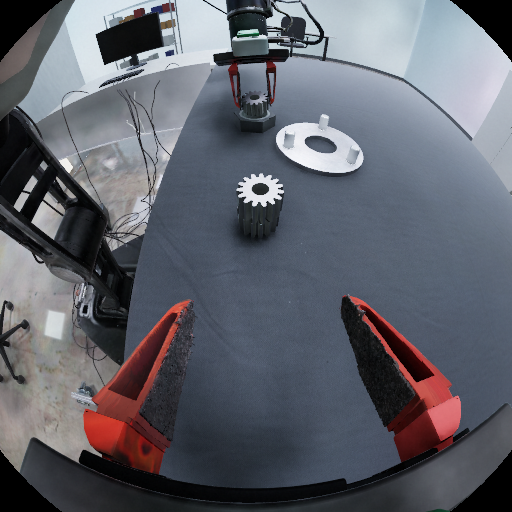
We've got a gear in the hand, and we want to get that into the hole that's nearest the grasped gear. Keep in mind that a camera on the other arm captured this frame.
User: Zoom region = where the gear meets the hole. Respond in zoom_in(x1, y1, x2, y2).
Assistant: zoom_in(190, 50, 290, 150)
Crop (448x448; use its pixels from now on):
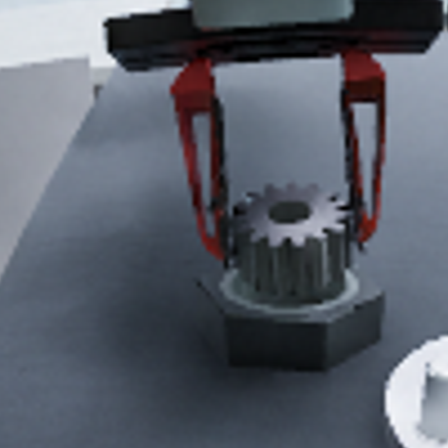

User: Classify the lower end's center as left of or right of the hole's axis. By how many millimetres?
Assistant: Right, 1.8 mm

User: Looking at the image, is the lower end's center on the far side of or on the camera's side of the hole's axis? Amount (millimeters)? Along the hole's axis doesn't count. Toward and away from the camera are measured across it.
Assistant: Unclear from this view: somewhere between 13.0 mm to the camera's side and 4.0 mm to the far side. I'd look again from closer, or from another side.

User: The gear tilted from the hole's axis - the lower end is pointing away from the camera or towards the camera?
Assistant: Away

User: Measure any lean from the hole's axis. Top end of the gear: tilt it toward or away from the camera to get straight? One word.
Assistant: away
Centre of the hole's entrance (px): (289, 283)
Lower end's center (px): (294, 264)
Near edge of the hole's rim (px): (289, 308)
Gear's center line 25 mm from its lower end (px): (289, 212)
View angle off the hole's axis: 65 degrees
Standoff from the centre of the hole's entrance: 8.8 mm
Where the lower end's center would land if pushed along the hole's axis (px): (294, 285)
